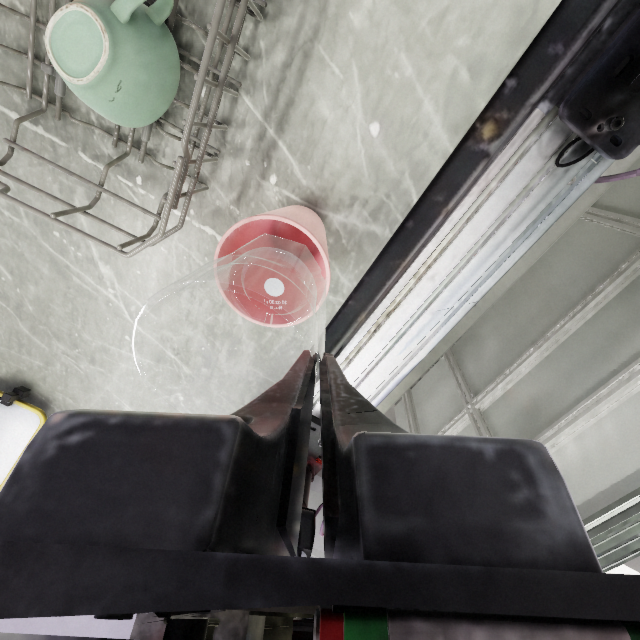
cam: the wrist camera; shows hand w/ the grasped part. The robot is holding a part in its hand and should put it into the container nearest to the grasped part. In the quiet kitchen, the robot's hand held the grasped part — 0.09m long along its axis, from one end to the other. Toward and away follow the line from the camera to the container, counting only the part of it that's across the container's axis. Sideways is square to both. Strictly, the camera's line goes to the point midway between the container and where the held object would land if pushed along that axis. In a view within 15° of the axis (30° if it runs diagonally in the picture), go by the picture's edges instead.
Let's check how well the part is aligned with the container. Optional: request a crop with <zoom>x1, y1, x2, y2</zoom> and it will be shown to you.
<zoom>100, 130, 430, 460</zoom>
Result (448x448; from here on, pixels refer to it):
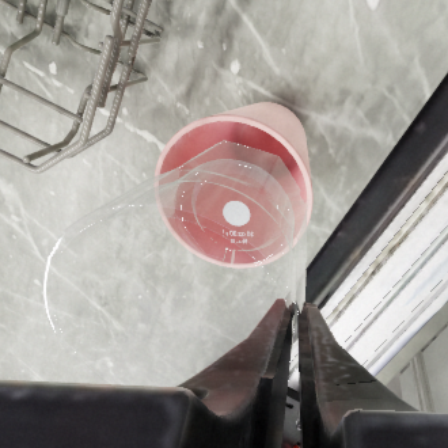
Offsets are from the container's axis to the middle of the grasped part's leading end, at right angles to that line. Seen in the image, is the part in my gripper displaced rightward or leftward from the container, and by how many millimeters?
Rightward, 5.8 mm
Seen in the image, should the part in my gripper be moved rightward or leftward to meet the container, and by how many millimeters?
Leftward, 5.8 mm
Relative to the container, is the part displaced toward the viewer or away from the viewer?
Toward the viewer
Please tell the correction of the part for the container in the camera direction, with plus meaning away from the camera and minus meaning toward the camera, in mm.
+11.8 mm
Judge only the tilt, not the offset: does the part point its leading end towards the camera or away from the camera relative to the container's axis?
Towards
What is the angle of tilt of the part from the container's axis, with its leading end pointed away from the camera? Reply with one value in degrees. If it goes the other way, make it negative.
-4
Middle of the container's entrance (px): (232, 198)
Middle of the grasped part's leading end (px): (239, 208)
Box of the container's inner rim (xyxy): [159, 121, 307, 264]
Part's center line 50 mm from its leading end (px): (208, 261)
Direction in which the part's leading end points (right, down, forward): [0.13, -0.51, 0.85]
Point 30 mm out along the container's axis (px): (218, 219)
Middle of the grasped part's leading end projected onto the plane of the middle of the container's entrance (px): (251, 186)
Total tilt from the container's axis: 4 degrees
